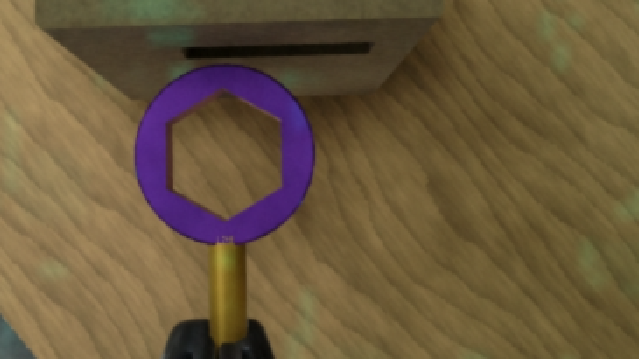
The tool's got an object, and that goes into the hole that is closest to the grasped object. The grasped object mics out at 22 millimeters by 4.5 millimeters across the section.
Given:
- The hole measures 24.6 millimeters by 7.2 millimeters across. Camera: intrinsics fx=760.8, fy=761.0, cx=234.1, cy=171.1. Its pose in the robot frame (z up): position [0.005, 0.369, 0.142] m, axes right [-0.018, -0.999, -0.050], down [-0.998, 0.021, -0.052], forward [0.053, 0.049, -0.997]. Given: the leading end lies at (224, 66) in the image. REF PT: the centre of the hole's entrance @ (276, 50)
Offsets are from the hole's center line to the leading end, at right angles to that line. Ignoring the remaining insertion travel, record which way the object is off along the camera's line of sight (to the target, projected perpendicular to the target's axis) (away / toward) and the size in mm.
Toward, 5.2 mm
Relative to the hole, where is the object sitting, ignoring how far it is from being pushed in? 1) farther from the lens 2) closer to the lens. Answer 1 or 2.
2
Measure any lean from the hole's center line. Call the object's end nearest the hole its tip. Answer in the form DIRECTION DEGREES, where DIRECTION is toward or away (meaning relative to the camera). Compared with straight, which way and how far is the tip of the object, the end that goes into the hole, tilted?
toward 2
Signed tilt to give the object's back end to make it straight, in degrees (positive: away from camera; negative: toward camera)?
-2°
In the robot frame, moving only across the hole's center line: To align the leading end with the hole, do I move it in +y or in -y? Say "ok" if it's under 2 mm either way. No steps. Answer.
-y
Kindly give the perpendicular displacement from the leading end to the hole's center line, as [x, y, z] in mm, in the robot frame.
[0.0, -6.6, -5.3]
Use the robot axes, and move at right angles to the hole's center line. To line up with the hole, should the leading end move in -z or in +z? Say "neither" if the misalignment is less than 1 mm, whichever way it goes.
-z
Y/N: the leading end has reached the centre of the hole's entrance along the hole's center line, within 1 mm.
no
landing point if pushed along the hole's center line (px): (223, 43)
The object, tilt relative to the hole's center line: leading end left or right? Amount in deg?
0°
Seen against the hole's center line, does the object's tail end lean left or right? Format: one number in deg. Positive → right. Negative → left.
0
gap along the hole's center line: 2.9 mm
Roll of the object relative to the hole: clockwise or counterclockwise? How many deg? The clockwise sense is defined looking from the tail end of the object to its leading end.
counterclockwise, 3°
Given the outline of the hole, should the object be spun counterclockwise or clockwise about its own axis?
clockwise
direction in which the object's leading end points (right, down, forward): [-0.01, -1.00, 0.02]
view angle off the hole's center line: 78°
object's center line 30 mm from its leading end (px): (227, 310)
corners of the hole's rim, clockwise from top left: (179, 47), (375, 41), (368, 53), (185, 58)
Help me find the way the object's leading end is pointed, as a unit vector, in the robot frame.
[1.00, -0.01, 0.03]
